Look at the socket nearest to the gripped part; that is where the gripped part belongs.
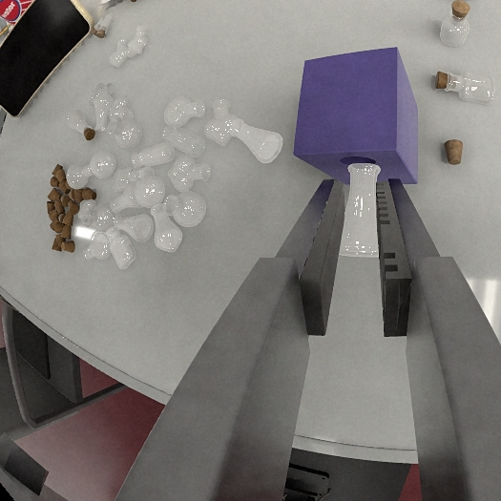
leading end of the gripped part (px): (364, 166)
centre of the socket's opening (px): (357, 161)
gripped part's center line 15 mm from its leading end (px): (362, 213)
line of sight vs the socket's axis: 74.7 degrees
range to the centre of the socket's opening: 10.3 cm
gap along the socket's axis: 3 mm
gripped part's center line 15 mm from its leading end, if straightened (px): (362, 213)
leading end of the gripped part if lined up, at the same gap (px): (357, 168)
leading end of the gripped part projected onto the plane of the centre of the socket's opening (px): (364, 158)
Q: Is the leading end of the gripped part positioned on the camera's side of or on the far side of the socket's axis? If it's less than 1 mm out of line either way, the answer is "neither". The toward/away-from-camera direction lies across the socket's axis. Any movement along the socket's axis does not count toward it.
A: camera's side
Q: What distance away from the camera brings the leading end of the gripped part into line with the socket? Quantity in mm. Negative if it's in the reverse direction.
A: +4
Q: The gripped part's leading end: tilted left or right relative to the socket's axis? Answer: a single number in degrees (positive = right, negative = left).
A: -0.1
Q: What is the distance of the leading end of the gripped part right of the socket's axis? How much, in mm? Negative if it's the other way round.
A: +2
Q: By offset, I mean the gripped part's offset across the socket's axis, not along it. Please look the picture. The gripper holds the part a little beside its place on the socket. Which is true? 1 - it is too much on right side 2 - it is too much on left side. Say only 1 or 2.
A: 1
